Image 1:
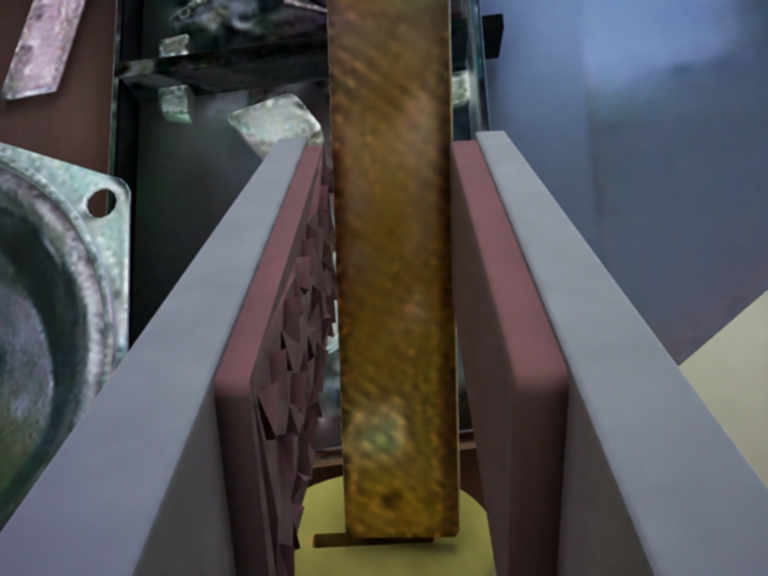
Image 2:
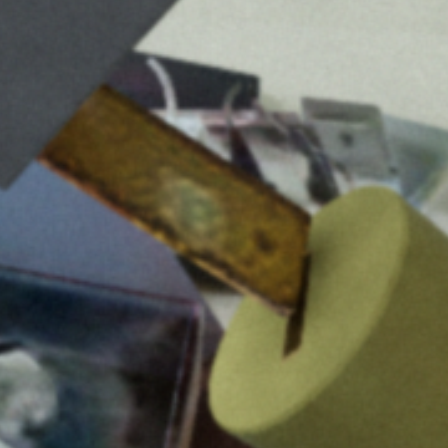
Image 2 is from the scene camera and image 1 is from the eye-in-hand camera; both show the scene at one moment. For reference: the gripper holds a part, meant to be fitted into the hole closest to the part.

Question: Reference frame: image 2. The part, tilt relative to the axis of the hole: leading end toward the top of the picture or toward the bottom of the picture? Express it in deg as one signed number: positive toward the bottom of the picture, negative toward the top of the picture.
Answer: -4

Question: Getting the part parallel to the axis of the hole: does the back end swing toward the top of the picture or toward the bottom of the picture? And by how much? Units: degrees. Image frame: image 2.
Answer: up, 4°

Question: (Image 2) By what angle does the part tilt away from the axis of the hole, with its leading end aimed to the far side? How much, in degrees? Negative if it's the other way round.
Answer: -5

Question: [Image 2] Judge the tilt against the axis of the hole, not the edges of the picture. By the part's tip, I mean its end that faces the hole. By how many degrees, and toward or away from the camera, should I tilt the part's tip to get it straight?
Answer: 5 degrees, away from the camera.

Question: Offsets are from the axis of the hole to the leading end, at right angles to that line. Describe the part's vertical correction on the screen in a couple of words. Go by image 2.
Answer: Move it down

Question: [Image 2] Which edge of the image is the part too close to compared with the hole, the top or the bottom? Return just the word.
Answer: top

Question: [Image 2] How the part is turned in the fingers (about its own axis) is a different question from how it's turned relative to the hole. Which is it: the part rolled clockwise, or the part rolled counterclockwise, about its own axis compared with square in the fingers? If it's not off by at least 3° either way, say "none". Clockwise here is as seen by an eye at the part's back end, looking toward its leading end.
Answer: clockwise

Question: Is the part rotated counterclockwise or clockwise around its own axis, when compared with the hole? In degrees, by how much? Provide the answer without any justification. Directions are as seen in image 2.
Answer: clockwise, 10°

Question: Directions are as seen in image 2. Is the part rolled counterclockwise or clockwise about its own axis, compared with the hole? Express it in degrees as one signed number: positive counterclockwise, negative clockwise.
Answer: -10

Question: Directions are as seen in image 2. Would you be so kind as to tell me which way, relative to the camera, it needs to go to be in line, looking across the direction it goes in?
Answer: Toward the camera

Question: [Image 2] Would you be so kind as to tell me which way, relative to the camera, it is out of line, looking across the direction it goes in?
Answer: Away from the camera
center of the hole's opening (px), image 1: [373, 538]
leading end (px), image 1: [401, 538]
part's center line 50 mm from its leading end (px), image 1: [388, 162]
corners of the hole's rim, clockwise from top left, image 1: [313, 534], [433, 528], [434, 542], [311, 548]
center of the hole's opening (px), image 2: [298, 302]
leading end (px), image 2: [304, 268]
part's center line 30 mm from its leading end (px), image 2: [86, 131]
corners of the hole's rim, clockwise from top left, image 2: [295, 264], [312, 250], [300, 346], [281, 360]
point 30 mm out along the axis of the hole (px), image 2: [84, 147]
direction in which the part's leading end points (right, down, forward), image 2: [0.84, 0.53, 0.08]
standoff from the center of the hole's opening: 0.9 mm
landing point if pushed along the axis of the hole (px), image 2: [310, 272]
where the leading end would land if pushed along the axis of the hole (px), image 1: [401, 544]
